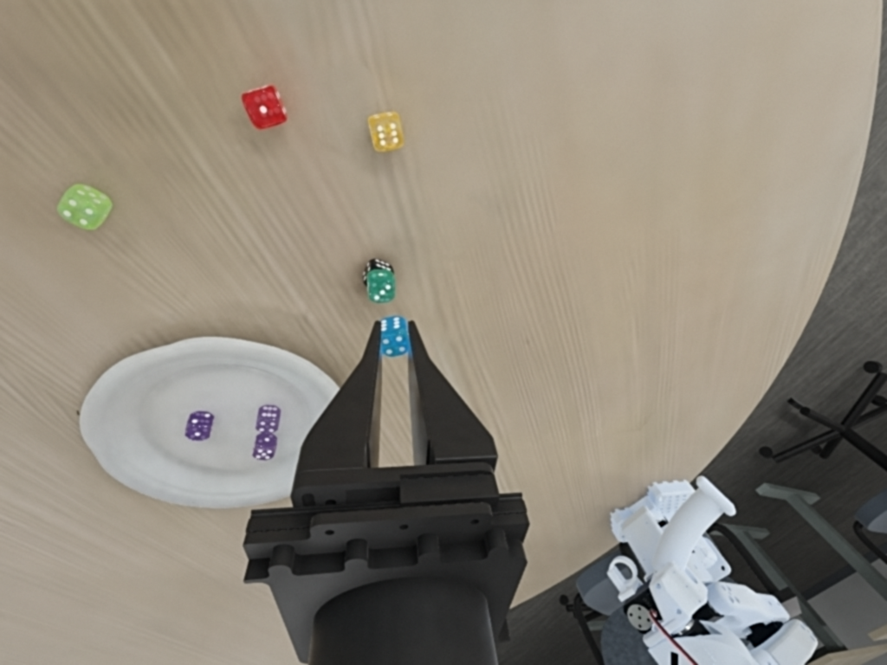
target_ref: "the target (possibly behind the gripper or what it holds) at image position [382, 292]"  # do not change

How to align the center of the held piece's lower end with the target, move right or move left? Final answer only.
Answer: Left
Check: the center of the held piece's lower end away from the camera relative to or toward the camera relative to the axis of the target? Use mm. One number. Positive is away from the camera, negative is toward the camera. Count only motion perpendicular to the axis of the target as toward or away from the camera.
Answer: 2.7
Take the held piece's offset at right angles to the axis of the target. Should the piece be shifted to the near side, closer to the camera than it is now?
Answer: Yes
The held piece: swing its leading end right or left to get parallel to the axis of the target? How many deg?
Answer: Left, 6 degrees
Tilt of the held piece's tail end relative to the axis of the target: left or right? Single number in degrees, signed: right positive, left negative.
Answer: -6
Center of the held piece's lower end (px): (393, 327)
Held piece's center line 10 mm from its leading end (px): (393, 340)
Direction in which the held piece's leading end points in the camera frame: [-0.11, -0.58, 0.81]
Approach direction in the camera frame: [-0.23, -0.57, 0.79]
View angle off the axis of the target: 30 degrees
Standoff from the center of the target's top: 30.0 mm
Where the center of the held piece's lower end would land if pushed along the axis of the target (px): (386, 296)
